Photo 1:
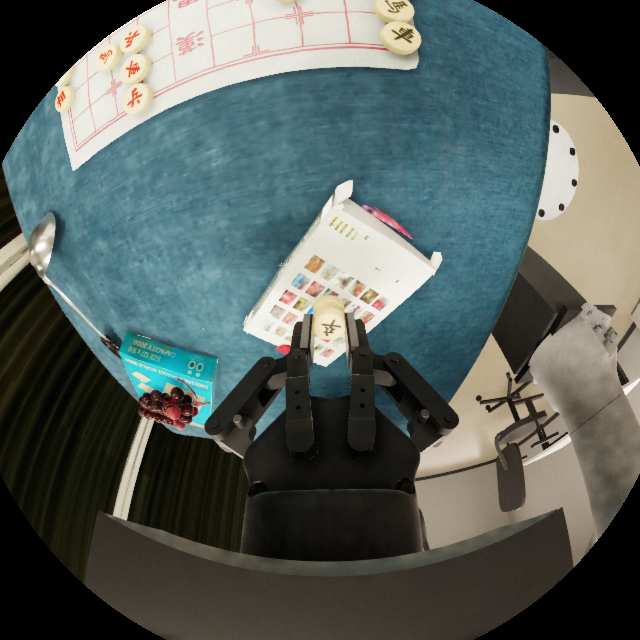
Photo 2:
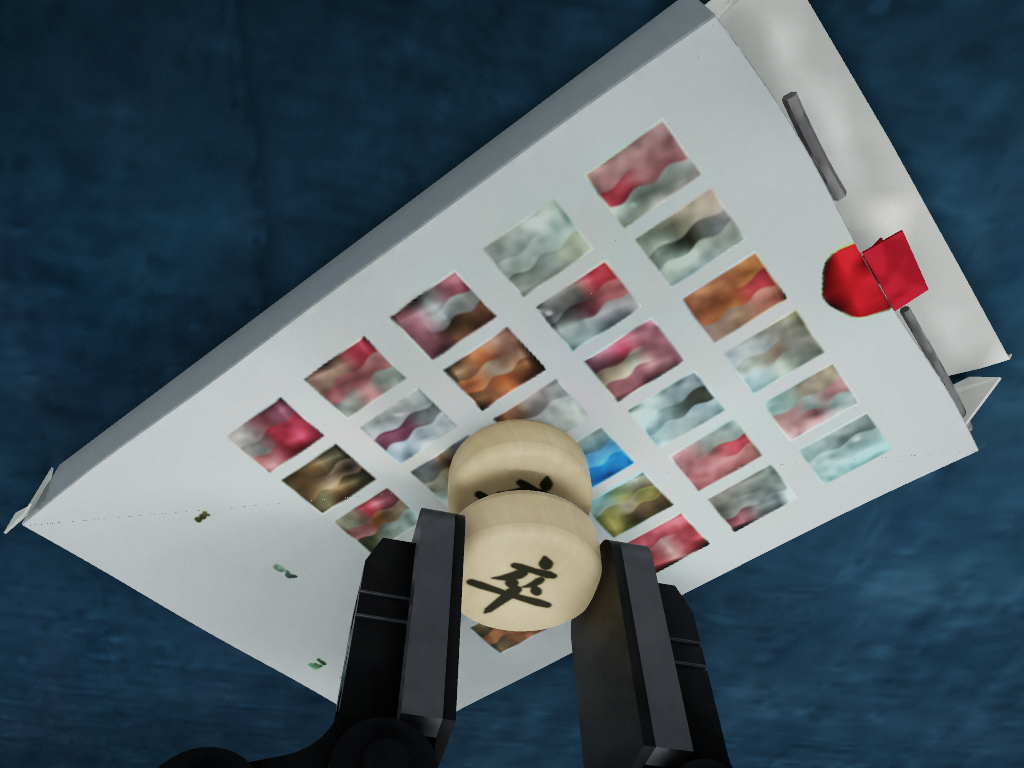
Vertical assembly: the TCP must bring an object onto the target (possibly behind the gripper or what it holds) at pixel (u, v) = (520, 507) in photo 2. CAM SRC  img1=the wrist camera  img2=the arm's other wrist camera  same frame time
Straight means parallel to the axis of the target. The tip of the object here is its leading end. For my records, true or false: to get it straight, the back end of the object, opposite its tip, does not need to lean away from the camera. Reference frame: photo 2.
True
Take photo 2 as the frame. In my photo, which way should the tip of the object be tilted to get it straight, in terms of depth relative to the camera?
Away from the camera
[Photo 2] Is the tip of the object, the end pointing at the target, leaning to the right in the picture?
Yes
